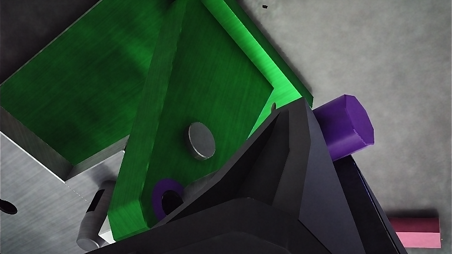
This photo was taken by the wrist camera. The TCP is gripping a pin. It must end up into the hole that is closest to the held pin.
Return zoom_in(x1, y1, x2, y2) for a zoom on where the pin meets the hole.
zoom_in(110, 150, 210, 250)
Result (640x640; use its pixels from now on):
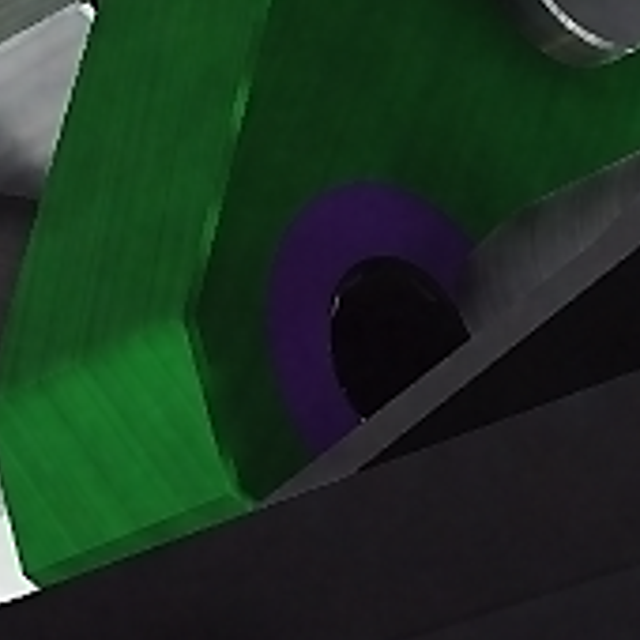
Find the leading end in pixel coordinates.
(493, 307)
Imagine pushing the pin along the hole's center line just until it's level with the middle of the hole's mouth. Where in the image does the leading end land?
(457, 323)
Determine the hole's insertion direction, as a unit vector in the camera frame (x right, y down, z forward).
[-0.74, 0.39, 0.54]
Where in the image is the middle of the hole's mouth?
(402, 355)
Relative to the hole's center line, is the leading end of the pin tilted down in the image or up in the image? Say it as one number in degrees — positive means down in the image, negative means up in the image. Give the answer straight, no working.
0
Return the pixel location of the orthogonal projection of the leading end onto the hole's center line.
(439, 338)
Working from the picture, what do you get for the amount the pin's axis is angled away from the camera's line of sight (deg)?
50
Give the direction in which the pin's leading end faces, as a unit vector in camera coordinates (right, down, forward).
[-0.75, 0.40, 0.54]
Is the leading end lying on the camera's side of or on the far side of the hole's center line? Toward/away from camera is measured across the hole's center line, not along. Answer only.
far side
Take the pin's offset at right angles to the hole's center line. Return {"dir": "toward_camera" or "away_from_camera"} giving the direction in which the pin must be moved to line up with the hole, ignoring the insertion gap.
{"dir": "toward_camera"}
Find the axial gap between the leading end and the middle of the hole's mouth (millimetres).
3
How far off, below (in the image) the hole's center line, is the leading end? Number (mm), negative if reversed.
0
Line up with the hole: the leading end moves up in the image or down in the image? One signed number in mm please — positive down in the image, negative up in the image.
0
